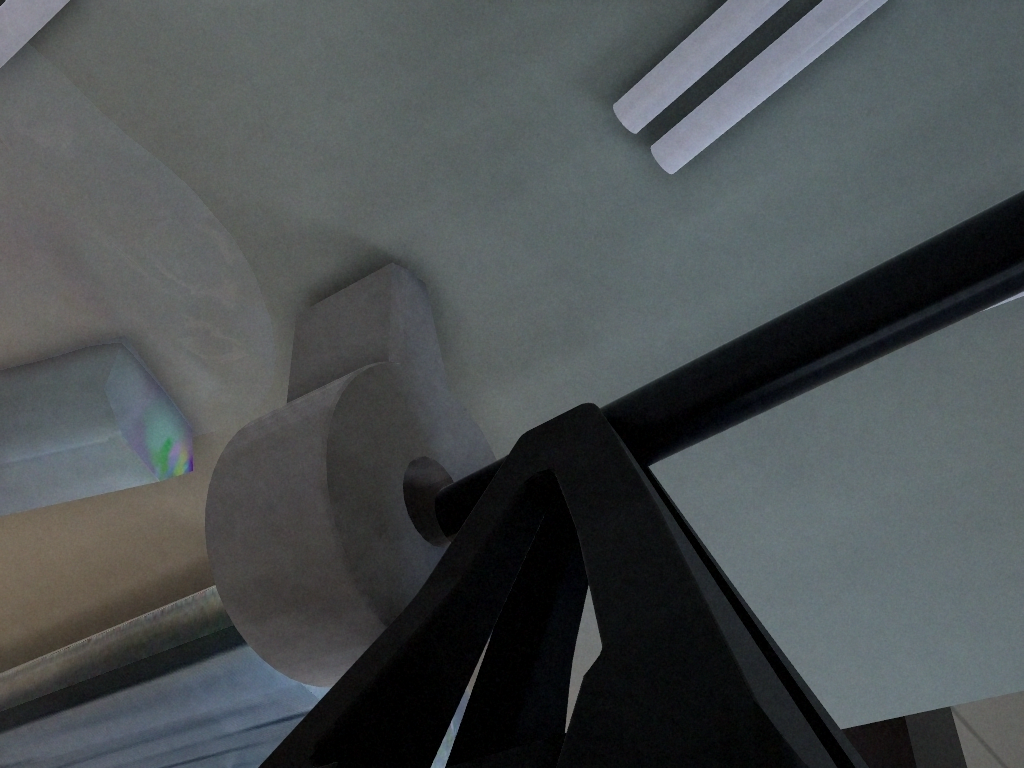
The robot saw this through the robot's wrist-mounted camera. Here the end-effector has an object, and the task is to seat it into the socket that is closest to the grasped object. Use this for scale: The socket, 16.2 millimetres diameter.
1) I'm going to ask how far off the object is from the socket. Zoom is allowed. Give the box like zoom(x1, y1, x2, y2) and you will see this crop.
zoom(340, 320, 700, 680)
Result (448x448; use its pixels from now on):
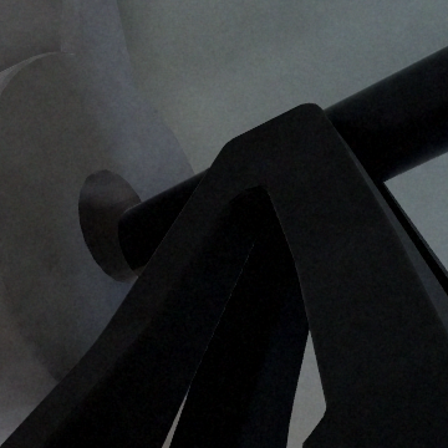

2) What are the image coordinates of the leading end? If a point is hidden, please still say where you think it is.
(145, 247)

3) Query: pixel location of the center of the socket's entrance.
(116, 225)

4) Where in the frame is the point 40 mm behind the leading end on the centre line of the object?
(397, 123)

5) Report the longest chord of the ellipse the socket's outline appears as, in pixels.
118 px

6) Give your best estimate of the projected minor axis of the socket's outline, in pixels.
67 px

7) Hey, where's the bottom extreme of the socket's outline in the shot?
(135, 282)

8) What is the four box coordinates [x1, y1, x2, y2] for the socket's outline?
[78, 169, 152, 283]

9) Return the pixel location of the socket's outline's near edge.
(83, 236)

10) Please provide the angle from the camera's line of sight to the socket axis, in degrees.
55 degrees

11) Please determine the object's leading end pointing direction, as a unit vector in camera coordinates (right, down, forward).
[-0.79, 0.44, 0.42]

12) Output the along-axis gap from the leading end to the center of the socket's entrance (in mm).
3.0 mm

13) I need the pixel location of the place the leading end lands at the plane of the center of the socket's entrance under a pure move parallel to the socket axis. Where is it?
(127, 253)

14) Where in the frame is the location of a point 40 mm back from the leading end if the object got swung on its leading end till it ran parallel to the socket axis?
(409, 156)

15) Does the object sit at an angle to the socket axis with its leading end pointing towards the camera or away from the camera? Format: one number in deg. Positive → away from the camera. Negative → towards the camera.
-1

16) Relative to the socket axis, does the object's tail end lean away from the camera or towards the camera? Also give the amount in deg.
away, 1 degree

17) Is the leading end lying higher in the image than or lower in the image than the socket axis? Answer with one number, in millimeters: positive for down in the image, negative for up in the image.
4.1

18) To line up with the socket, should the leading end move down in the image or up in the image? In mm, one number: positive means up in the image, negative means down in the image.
4.1

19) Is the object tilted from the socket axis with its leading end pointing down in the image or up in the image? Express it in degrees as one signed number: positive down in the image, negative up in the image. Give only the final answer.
6

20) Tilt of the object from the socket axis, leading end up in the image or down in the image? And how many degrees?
down, 6 degrees

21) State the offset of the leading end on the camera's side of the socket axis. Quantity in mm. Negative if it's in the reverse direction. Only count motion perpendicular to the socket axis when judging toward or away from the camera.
-0.4
